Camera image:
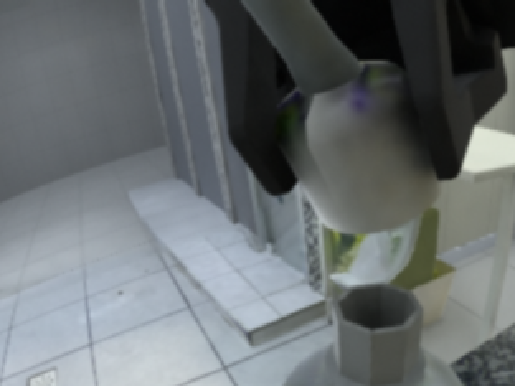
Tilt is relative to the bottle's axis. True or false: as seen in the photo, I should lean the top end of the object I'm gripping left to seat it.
False

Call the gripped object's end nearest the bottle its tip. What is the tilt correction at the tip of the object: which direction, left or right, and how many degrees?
Left, 16°

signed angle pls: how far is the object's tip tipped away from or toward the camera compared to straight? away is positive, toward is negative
+18°
